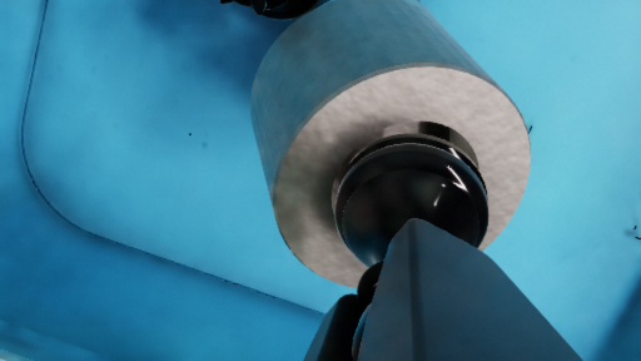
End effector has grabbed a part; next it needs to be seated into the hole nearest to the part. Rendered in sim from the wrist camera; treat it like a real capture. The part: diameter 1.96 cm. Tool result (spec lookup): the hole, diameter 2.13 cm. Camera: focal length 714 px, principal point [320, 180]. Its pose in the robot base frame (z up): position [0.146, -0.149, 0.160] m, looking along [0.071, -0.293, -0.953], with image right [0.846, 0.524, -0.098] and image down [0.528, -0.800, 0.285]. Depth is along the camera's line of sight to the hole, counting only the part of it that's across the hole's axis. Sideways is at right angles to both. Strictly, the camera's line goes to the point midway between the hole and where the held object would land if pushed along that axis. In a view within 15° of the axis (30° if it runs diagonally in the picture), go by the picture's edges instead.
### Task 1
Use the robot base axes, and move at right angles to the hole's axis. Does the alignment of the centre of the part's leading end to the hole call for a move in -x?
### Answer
no
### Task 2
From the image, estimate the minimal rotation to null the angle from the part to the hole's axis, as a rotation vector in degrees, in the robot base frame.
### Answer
[-10, 16, 6]
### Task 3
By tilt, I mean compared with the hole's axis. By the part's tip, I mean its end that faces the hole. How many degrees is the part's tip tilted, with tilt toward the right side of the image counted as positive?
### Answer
18°
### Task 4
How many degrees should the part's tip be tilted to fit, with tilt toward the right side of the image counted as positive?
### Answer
-18°
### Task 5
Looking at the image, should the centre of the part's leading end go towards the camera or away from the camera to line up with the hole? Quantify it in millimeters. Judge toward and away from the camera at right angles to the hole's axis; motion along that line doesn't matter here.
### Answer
away, 1.5 mm
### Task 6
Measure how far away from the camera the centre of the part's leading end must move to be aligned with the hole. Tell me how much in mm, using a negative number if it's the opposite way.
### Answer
+1.5
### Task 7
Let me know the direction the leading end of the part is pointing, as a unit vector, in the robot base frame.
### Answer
[-0.11, 0.27, -0.96]
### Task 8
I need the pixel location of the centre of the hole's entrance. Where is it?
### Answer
[406, 189]
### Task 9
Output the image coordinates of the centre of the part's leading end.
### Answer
[411, 194]
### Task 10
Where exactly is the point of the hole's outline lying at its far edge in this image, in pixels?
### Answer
[434, 239]
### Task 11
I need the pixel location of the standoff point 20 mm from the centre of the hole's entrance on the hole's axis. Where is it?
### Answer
[457, 282]
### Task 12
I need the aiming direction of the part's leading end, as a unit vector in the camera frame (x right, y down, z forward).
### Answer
[0.14, -0.54, 0.83]
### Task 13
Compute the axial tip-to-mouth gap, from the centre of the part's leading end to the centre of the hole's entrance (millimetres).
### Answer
3.5 mm
